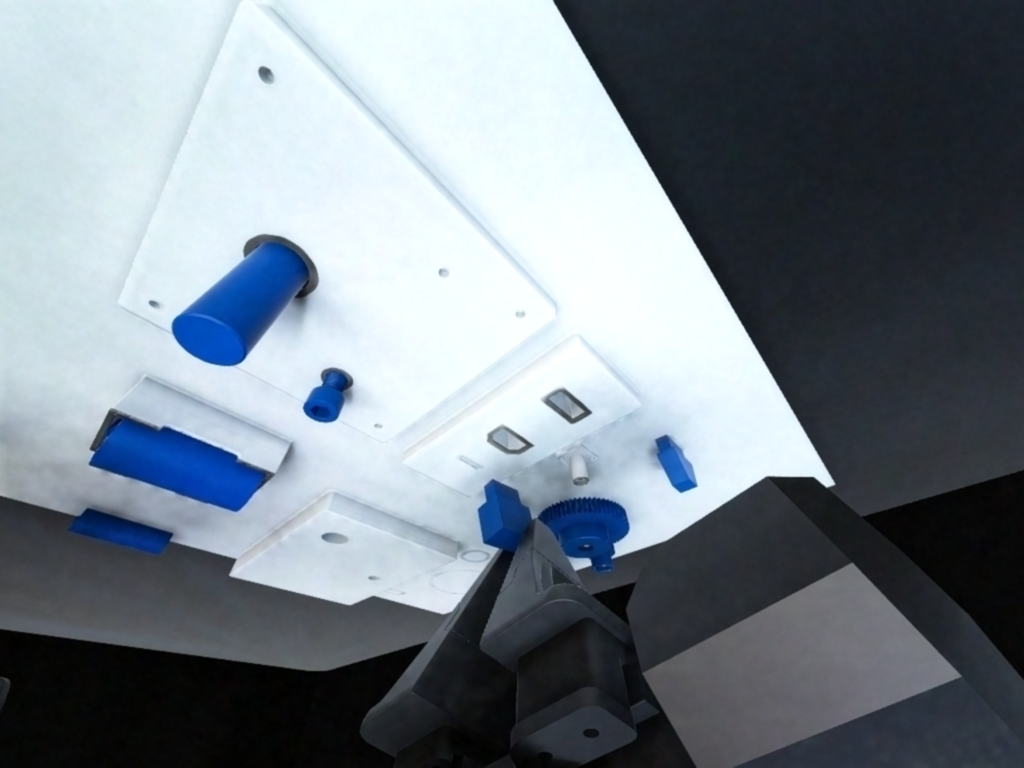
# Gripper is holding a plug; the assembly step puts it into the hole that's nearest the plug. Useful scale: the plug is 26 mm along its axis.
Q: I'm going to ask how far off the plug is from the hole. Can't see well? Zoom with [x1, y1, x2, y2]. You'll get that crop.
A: [410, 380, 580, 550]
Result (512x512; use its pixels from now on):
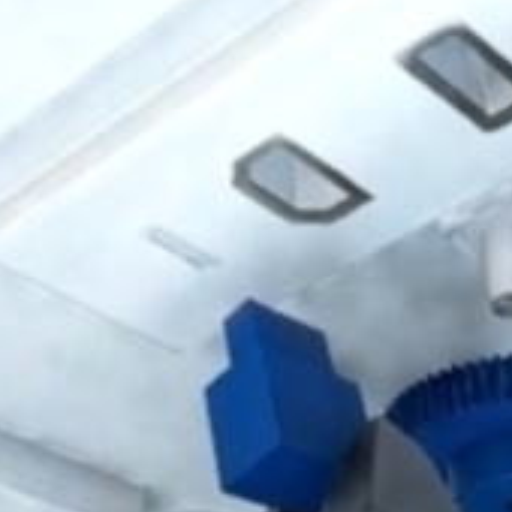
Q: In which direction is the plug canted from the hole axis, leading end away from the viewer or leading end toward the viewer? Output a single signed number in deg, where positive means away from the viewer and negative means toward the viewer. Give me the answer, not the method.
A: 7
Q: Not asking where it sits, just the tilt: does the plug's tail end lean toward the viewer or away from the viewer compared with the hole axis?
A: toward
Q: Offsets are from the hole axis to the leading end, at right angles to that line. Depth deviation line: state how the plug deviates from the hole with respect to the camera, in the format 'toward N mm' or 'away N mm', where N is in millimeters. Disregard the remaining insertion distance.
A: away 7.5 mm
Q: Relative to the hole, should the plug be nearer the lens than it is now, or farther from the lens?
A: Nearer
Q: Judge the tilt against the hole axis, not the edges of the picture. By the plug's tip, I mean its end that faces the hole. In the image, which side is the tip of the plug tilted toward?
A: Left
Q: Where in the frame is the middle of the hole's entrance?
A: (295,186)
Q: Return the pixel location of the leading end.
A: (270,330)
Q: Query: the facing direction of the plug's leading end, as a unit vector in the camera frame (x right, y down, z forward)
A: [-0.21, -0.58, 0.78]
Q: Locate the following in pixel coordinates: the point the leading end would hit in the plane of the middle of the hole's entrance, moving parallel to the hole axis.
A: (271,213)
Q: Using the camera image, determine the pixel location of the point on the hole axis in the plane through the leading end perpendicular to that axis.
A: (296,304)
